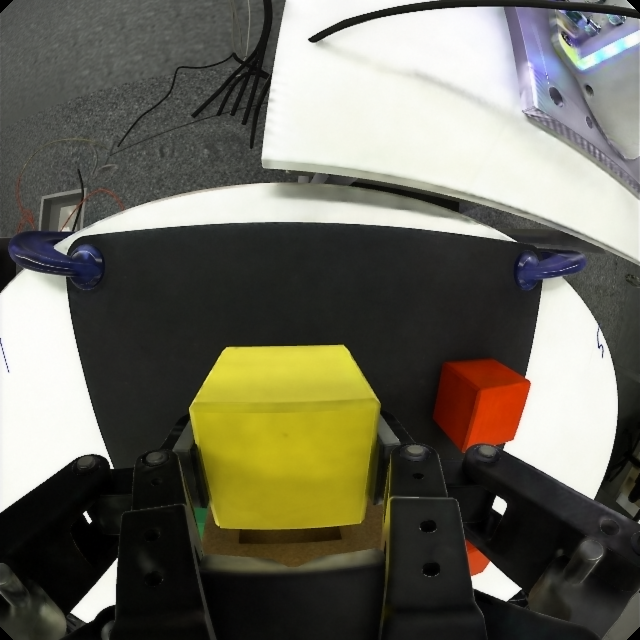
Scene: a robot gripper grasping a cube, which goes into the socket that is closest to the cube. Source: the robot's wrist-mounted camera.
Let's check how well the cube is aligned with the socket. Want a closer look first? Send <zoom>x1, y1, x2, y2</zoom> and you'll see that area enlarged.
<zoom>130, 260, 510, 640</zoom>
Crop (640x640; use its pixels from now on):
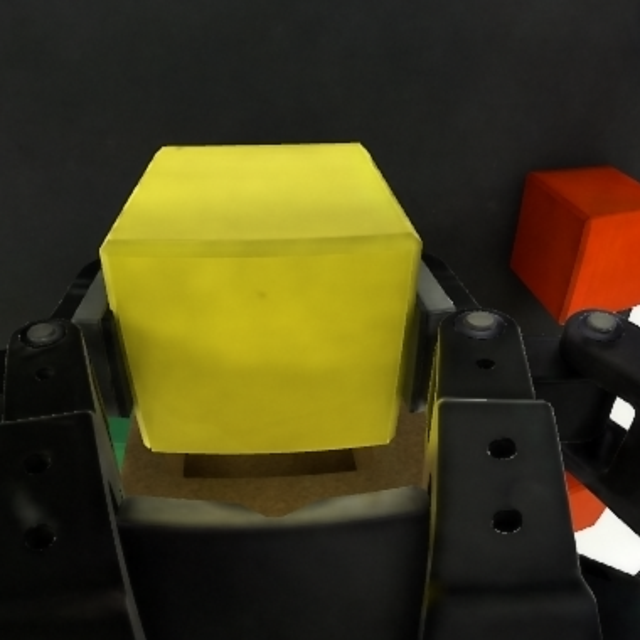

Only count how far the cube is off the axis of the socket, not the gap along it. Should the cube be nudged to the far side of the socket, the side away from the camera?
Yes

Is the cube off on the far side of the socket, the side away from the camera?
No

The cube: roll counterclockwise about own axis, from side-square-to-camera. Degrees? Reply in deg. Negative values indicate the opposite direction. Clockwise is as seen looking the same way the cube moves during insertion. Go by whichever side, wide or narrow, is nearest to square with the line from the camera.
-1

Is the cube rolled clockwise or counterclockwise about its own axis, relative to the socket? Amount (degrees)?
Clockwise, 1°
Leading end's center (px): (267, 376)
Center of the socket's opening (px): (265, 403)
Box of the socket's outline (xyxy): [162, 340, 377, 476]
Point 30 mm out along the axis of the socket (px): (261, 324)
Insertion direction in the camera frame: [-0.03, 0.97, 0.24]
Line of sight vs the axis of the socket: 42°

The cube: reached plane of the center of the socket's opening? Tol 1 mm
No
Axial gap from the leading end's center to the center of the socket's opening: 25.3 mm
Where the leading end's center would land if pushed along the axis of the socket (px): (270, 441)
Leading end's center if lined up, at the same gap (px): (262, 338)
